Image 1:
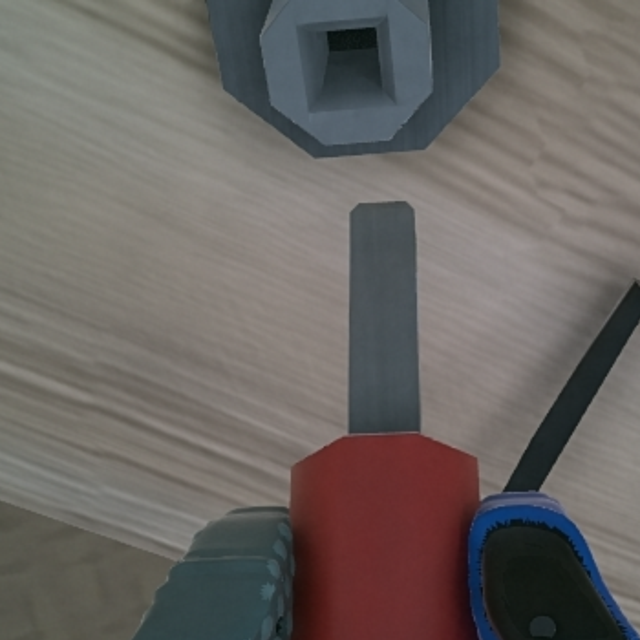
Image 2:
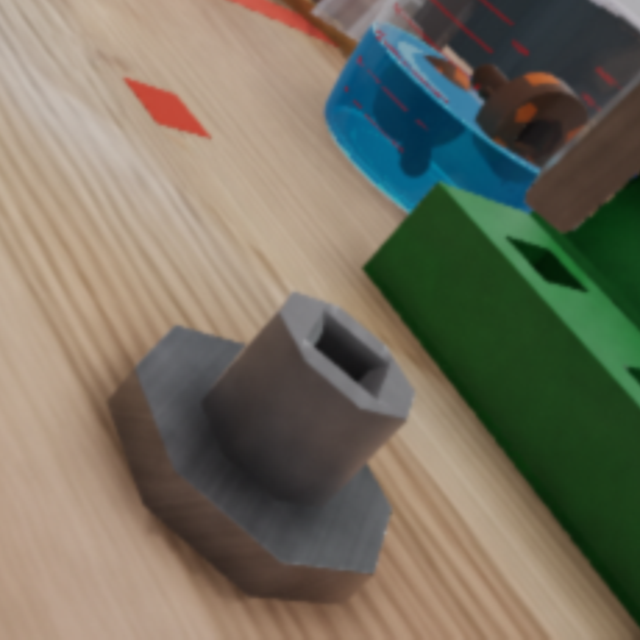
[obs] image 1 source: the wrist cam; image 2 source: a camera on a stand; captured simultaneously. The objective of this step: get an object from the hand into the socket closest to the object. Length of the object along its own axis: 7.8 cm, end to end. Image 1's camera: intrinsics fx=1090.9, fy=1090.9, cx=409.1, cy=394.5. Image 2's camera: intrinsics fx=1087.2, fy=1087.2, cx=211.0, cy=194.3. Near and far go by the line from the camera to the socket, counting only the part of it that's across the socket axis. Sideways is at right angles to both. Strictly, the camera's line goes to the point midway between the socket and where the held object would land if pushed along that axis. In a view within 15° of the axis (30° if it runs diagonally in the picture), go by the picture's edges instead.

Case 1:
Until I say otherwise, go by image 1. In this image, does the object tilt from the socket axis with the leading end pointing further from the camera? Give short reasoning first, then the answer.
If it were straight, the object would be seen about 28° from end-on
It's seen about 51° from end-on
Its tail end leans 51 - 28 = 23° further from the camera, so its leading end points nearer to the camera
=> No
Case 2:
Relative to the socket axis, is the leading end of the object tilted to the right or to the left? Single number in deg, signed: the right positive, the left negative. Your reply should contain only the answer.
-4
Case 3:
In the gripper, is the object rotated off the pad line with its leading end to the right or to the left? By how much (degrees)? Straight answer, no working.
0°
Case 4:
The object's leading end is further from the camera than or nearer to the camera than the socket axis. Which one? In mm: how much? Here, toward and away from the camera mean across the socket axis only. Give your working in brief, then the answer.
Image 1: leading end at (383, 216), socket at (347, 65)
Image 2: leading end at (548, 207), socket at (349, 352)
Let g be the gap along the axis, d the offset away from image 1's camera, and s the offset to the right in image 1
s ≈ 6.8 mm
In image 1 it looks 16.4 mm out along the axis: 0.35 g + 0.94 d - 0.06 s = 16.4
In image 2 it looks 31.6 mm out along the axis: 0.92 g - 0.39 d - 0.04 s = 31.6
Solving: g = 36.5 mm, d = 4.3 mm
=> Further, 4.3 mm
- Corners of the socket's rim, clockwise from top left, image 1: (299, 27), (384, 20), (392, 102), (311, 109)
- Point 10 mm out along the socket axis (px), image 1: (343, 91)
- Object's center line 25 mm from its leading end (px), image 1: (385, 396)
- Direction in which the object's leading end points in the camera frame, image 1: [-0.02, -0.87, 0.50]
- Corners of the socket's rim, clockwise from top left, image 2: (325, 312), (386, 363), (374, 395), (309, 340)
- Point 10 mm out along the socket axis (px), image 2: (391, 305)
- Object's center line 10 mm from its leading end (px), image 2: (598, 160)
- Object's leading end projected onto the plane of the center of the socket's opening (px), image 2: (373, 393)
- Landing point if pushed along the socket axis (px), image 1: (390, 100)
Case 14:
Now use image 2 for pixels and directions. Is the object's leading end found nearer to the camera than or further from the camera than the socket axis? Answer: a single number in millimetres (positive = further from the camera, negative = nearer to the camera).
-4.9
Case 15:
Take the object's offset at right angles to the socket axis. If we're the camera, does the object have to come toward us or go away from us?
away from us
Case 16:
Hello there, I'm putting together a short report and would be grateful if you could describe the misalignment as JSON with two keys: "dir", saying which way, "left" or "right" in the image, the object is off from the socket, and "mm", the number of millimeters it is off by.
{"dir": "right", "mm": 6.4}
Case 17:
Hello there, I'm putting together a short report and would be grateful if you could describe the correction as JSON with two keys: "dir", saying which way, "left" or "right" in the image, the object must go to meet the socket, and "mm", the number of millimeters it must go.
{"dir": "left", "mm": 6.4}
